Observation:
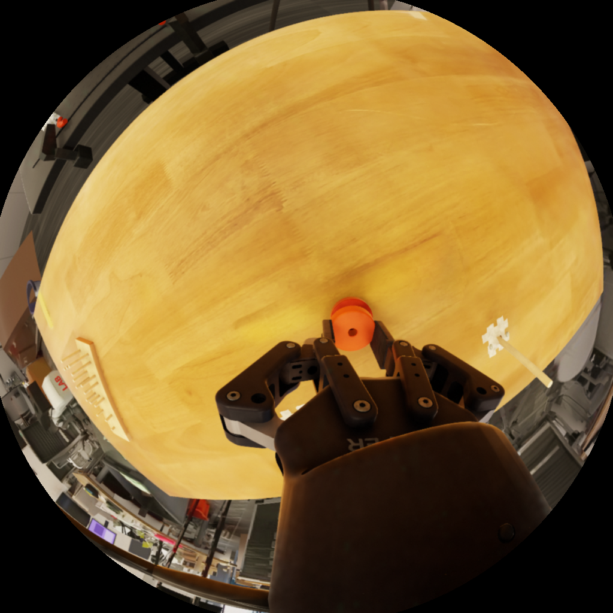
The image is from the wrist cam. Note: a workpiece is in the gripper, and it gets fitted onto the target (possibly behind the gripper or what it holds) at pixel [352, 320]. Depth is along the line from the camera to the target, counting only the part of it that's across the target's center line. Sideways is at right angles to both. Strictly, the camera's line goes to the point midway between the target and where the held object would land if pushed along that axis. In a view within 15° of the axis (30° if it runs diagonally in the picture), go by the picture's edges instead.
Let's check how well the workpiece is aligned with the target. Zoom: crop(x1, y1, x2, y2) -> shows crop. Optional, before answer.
crop(290, 270, 390, 370)
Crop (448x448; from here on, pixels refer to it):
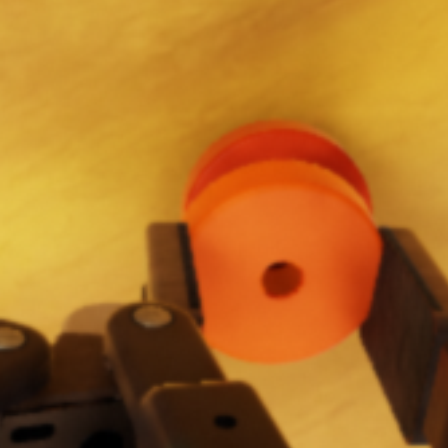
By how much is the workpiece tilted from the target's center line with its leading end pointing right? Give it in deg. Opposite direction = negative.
+4
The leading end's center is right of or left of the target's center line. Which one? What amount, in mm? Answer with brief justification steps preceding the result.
Leading end at (274, 251), target at (279, 224)
Gap along the axis ≈ 11.0 mm
Pushed straight on, it lands at (266, 230)
Its miss has a component of 14.9 px left
Scale that way ≈ 5.31 px/mm
Offset = 14.9 / 5.31 = 2.8 mm
Answer: Left, 2.8 mm
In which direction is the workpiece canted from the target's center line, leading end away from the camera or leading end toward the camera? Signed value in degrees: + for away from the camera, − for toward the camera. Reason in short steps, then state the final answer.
If it were straight, the workpiece would be seen about 23° from end-on
It's seen about 31° from end-on
Its tail end leans 31 - 23 = 8° away from the camera, so its leading end points toward the camera
Answer: -8
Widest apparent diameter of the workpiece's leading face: 204 px
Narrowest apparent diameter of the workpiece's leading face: 174 px
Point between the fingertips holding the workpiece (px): (274, 272)
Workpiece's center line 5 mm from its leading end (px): (278, 265)
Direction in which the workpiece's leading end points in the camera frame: [0.05, -0.42, 0.91]
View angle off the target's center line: 21 deg
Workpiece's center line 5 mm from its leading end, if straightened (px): (278, 261)
